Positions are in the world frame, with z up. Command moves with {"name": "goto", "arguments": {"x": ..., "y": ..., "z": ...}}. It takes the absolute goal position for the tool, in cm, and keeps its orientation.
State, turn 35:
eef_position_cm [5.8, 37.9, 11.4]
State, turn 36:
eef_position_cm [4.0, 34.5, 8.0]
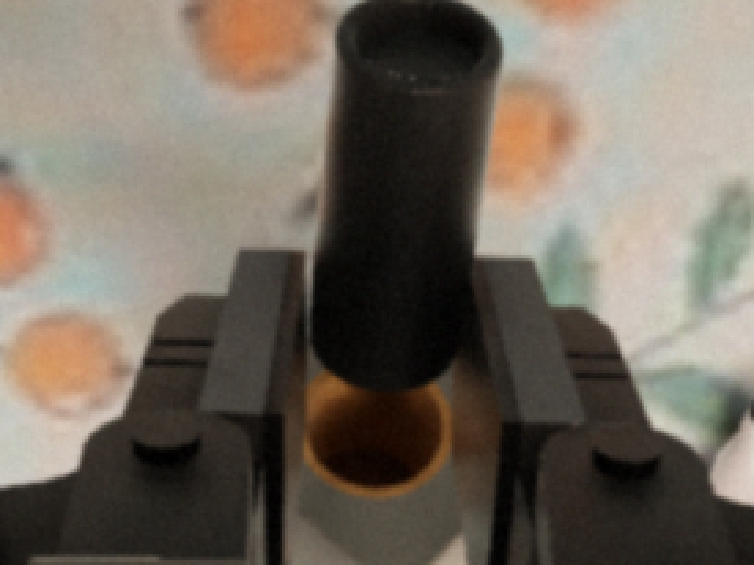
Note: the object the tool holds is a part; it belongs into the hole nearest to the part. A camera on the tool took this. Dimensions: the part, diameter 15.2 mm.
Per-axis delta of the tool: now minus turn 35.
[-1.8, -3.4, -3.4]

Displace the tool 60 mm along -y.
{"name": "goto", "arguments": {"x": 4.0, "y": 28.5, "z": 8.0}}
